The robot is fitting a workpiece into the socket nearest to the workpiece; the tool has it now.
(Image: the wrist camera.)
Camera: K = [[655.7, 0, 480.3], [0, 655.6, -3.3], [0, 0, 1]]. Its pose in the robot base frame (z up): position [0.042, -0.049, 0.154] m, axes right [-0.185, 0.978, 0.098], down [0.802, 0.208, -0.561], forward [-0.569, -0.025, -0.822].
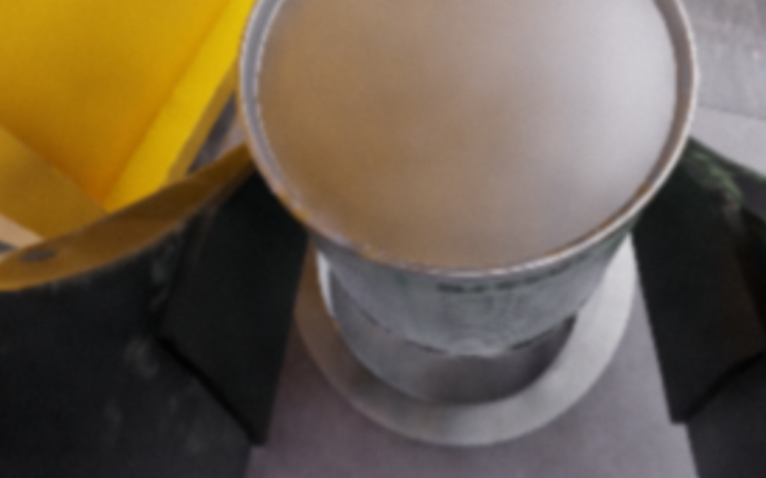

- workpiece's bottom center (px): (470, 194)
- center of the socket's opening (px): (465, 236)
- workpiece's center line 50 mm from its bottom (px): (468, 87)

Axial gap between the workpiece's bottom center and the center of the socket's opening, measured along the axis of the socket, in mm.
Unclear when looking along the axis: about 9 to 27 mm. A side view would help.
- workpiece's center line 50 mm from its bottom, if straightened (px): (496, 99)

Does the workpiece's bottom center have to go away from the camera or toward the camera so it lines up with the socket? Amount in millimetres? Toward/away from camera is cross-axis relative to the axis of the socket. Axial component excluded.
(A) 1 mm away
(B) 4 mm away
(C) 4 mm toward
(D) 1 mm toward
C

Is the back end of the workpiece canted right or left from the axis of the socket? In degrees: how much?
left, 5.7°

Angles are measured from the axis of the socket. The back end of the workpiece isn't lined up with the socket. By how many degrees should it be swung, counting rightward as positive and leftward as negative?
+5.7°

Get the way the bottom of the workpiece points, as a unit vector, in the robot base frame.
[0.02, 0.10, -0.99]

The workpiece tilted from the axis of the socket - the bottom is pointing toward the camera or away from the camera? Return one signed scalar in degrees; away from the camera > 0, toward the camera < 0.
-0.8

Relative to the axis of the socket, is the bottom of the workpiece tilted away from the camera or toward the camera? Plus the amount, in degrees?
toward, 0.8°

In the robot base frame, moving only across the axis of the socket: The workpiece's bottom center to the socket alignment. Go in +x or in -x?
+x

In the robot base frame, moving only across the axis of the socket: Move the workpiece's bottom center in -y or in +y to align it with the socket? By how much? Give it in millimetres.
+y, 1 mm

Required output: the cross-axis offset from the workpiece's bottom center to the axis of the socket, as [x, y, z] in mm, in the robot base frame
[4.4, 1.1, 0.0]
